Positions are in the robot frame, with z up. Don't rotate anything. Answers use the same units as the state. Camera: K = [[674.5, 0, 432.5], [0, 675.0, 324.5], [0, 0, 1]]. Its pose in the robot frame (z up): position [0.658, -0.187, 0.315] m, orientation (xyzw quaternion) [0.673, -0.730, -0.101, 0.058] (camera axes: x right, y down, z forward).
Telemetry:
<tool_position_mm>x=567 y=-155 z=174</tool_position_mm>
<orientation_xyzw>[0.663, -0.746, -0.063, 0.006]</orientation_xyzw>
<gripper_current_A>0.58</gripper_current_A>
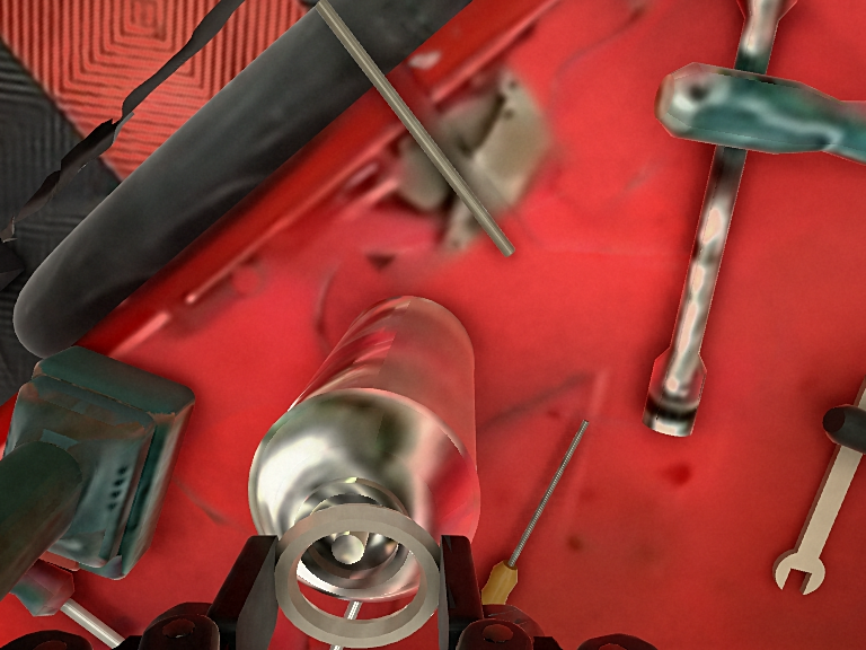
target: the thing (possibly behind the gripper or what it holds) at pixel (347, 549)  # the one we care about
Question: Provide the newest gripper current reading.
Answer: 0.58 A

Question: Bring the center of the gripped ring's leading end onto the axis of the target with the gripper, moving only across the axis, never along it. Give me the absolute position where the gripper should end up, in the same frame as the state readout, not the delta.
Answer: x=569 y=-151 z=174
